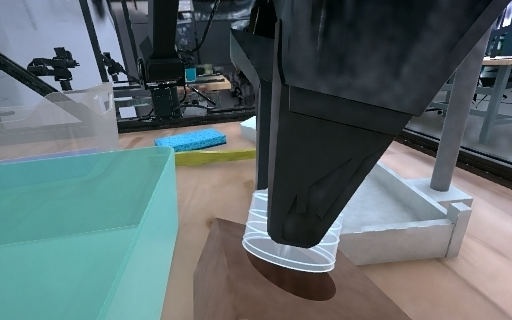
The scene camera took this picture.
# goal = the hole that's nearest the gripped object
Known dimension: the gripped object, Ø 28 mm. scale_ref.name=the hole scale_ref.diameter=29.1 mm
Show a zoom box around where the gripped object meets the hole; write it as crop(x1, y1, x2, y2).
crop(170, 100, 390, 320)
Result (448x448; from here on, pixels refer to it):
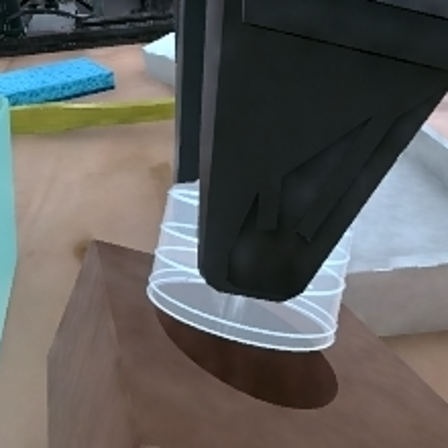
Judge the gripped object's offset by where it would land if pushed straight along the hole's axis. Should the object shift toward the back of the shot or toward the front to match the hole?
Toward the back
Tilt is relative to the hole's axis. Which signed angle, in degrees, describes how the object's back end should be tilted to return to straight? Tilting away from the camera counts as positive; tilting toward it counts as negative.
-7°
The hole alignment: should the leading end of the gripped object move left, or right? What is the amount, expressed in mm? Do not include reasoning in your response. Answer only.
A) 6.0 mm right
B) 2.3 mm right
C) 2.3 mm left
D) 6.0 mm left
B
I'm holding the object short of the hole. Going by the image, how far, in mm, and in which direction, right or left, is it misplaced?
2.3 mm, left
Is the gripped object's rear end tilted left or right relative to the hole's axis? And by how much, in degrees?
left, 12°
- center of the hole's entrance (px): (244, 336)
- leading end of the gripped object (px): (238, 310)
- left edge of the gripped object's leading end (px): (150, 285)
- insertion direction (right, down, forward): [-0.36, 0.93, 0.10]
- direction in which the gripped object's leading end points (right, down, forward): [-0.21, 0.98, -0.07]
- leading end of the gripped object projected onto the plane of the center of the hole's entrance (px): (228, 333)
